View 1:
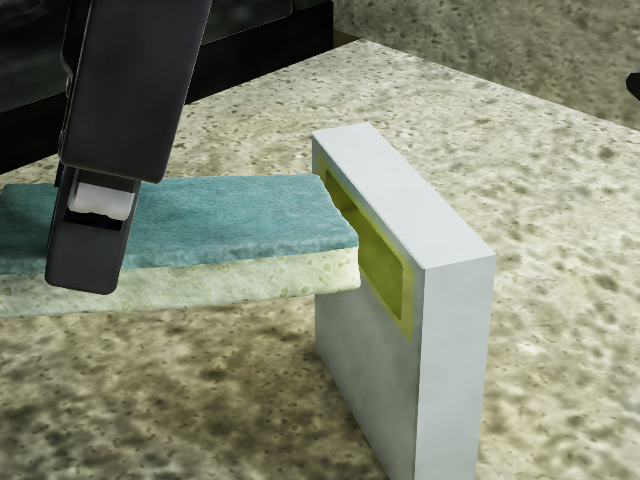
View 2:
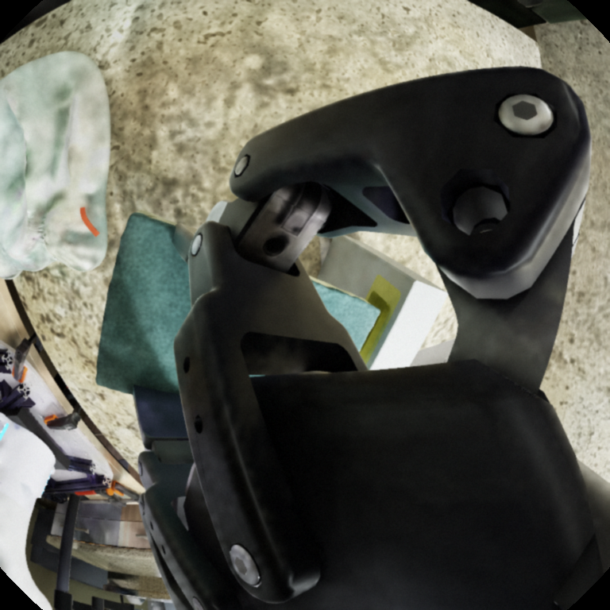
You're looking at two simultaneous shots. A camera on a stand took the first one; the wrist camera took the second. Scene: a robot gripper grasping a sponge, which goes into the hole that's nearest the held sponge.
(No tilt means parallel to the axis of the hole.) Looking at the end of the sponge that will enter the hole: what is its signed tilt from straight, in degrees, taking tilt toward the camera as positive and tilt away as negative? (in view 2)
-7.2°

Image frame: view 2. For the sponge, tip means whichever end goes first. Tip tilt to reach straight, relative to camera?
7.2° toward the camera.

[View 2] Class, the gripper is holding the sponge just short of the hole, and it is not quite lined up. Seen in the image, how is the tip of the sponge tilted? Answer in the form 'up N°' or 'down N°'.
down 4.5°

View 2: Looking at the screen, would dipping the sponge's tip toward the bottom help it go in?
No

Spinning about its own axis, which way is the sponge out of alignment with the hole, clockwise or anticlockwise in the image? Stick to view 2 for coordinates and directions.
It's out anticlockwise.

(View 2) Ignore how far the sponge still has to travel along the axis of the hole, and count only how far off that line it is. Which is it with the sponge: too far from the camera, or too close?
Too close to the camera, 5.6 mm.

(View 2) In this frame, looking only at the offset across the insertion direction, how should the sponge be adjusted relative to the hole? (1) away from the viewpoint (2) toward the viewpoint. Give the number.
1
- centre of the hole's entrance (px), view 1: [360, 239]
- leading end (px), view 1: [339, 227]
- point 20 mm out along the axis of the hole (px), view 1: [307, 249]
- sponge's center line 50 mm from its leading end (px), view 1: [196, 236]
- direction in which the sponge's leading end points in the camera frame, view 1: [0.98, -0.06, 0.20]
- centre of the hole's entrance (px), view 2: [351, 355]
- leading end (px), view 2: [342, 364]
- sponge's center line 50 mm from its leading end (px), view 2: [255, 341]
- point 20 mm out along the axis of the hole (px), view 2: [320, 350]
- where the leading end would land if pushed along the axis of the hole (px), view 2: [356, 365]
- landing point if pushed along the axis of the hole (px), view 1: [362, 223]

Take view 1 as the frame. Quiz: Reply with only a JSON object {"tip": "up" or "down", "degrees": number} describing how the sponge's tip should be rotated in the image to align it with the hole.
{"tip": "up", "degrees": 7.2}

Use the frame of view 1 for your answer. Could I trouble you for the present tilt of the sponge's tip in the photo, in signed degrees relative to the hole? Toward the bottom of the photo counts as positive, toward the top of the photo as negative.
+7.2°
